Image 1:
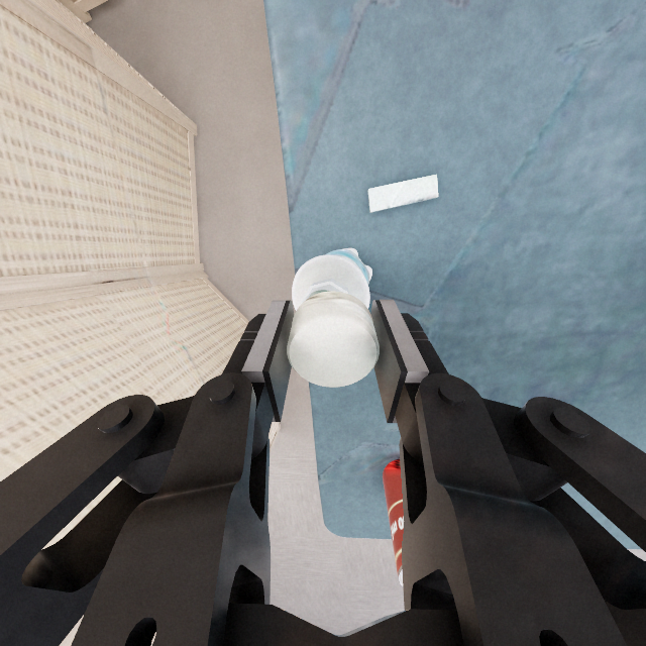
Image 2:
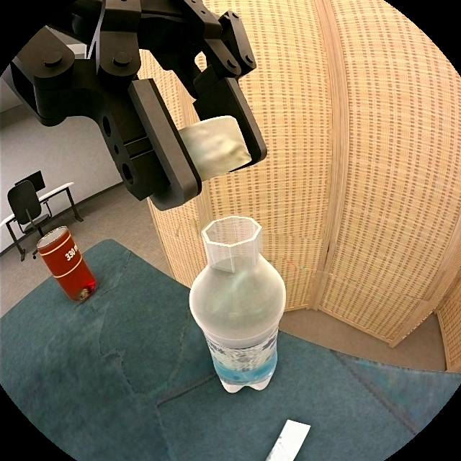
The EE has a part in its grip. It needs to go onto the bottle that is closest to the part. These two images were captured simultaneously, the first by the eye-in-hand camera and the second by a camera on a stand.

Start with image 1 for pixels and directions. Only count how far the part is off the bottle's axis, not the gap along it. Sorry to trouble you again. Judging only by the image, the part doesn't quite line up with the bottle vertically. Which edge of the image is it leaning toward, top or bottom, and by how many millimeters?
Bottom, 2 mm

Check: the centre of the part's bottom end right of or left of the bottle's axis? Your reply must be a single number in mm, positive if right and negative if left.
5

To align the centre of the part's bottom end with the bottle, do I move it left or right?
Left

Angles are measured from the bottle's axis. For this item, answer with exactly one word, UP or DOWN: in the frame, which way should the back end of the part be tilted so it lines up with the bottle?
UP

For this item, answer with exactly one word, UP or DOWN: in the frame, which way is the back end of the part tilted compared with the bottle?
DOWN

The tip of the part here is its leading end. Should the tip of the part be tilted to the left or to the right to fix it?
The tip should be tilted to the right.

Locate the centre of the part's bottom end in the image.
[332, 328]

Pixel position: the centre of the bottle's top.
[326, 307]

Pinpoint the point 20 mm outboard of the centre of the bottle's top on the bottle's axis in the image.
[321, 318]

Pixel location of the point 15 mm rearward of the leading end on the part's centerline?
[332, 352]

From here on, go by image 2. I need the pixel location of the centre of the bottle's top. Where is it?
[231, 229]

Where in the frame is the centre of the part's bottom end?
[210, 173]

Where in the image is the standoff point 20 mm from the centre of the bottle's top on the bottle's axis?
[225, 184]

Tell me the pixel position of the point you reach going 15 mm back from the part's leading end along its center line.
[196, 135]

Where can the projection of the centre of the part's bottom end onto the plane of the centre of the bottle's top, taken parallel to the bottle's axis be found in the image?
[220, 233]

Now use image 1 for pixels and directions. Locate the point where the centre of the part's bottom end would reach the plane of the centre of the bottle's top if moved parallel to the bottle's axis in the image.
[335, 311]

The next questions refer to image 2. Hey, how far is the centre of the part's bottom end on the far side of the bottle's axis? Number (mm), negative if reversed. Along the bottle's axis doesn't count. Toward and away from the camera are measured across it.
-2
